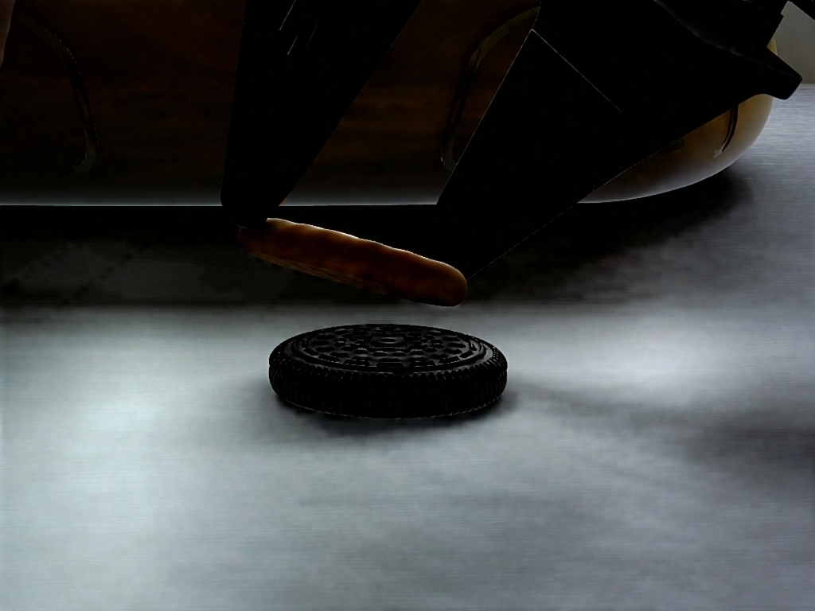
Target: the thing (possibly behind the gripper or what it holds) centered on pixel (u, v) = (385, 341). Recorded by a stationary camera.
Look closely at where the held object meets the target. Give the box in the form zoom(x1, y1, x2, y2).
zoom(170, 171, 610, 611)
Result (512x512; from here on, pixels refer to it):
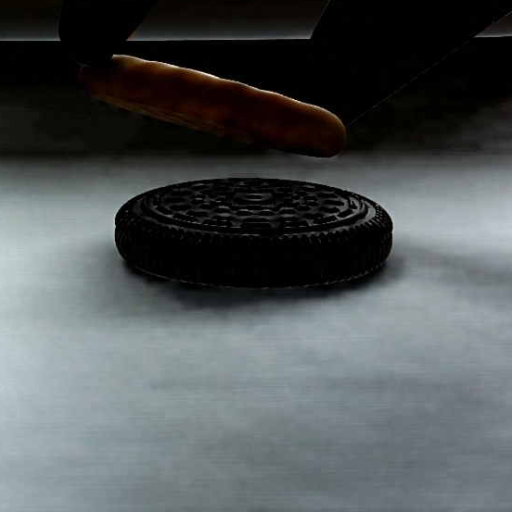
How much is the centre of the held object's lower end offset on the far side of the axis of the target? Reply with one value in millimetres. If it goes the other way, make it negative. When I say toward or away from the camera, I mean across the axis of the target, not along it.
10.5
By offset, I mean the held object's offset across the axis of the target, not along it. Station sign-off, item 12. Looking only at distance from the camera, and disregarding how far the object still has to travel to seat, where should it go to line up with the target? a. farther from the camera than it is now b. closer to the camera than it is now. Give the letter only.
b
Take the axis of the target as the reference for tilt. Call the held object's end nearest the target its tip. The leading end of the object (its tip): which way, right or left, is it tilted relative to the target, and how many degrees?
Left, 14°
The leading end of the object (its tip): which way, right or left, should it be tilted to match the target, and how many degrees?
Right, 14°
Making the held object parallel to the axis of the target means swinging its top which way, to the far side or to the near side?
near side
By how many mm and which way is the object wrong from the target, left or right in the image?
6.9 mm left
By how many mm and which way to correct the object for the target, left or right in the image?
6.9 mm right
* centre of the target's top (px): [250, 197]
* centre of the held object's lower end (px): [208, 126]
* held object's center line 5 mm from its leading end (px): [216, 97]
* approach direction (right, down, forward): [-0.02, 0.98, 0.22]
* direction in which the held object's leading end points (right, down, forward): [-0.26, 0.97, -0.05]
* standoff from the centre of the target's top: 9.1 mm
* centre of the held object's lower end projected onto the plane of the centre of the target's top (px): [207, 182]
